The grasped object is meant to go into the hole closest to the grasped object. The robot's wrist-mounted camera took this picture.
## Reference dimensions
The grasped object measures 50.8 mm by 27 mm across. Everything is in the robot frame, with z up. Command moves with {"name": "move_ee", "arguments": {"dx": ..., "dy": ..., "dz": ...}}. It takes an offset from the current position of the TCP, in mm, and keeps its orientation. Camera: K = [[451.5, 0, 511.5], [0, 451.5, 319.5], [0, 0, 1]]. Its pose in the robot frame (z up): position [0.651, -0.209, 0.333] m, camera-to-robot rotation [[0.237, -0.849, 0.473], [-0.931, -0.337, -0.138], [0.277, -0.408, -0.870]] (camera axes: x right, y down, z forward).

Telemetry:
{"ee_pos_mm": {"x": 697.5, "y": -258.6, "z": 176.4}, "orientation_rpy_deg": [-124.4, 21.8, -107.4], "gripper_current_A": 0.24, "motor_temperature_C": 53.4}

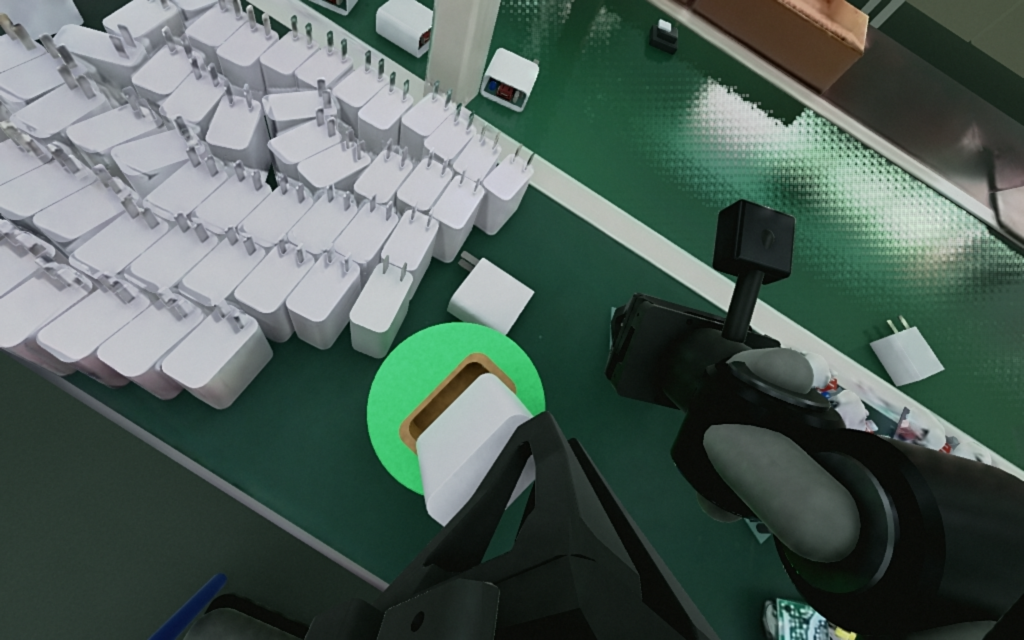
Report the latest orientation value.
[-124.4, 21.8, -107.4]

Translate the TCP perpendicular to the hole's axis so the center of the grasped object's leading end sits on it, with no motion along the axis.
{"name": "move_ee", "arguments": {"dx": -0.2, "dy": 3.5, "dz": -0.1}}
